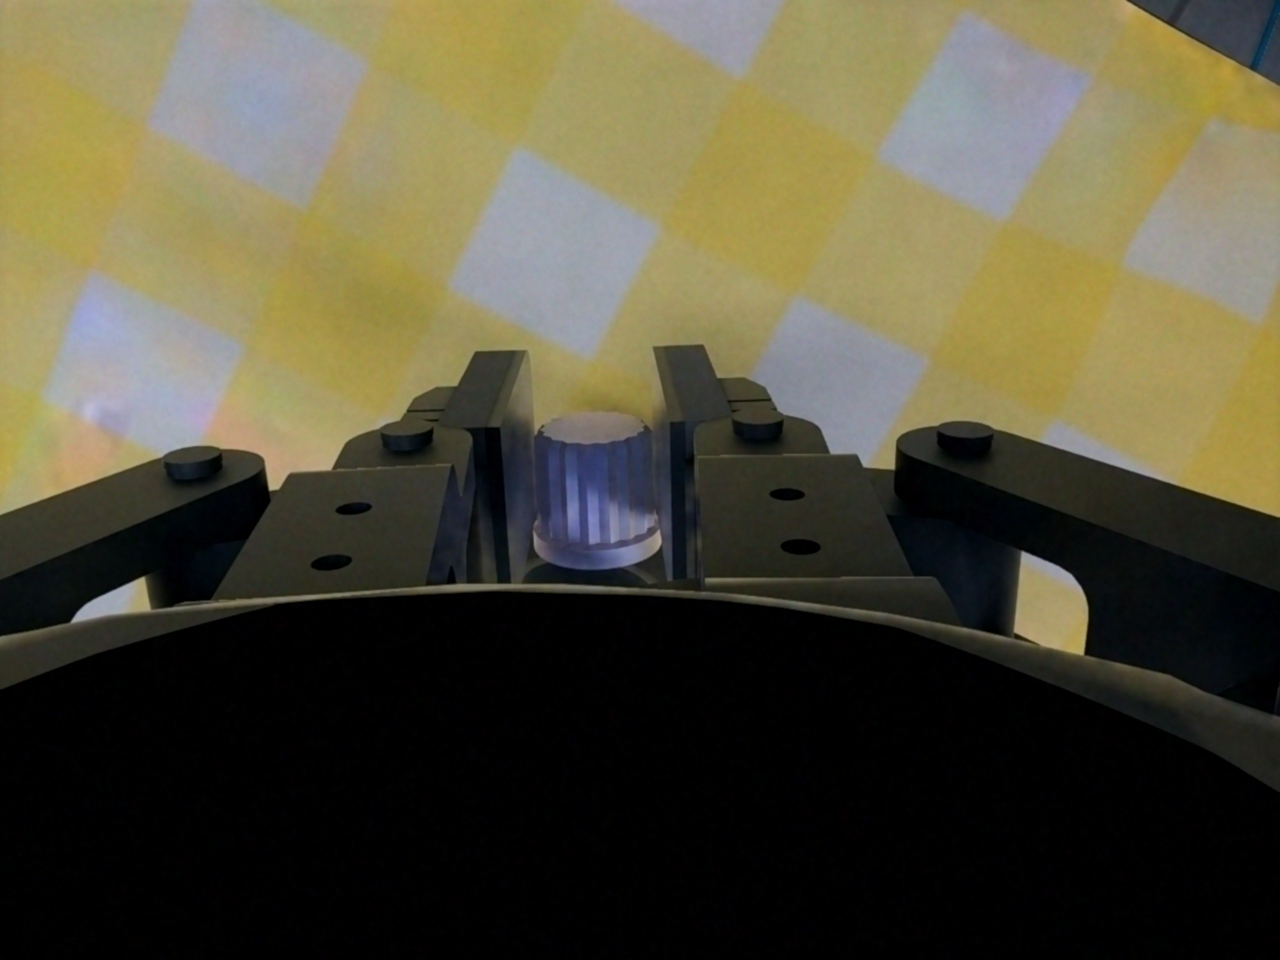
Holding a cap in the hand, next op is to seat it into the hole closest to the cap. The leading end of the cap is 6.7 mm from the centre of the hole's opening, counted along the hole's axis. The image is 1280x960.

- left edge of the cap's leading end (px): [534, 543]
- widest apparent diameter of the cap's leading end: 127 px
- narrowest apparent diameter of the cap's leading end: 51 px
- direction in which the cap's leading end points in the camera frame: [0.02, 0.93, 0.35]
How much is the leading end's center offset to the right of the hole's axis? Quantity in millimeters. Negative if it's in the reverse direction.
0
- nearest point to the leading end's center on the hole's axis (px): [594, 543]
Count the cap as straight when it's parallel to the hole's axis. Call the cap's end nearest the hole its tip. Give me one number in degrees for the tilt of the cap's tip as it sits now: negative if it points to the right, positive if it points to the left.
-9°
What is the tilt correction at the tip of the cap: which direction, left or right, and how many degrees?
Left, 9°
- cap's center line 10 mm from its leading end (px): [595, 472]
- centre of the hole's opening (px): [588, 588]
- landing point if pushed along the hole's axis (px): [592, 587]
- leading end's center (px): [597, 542]
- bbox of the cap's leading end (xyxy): [534, 517, 661, 569]
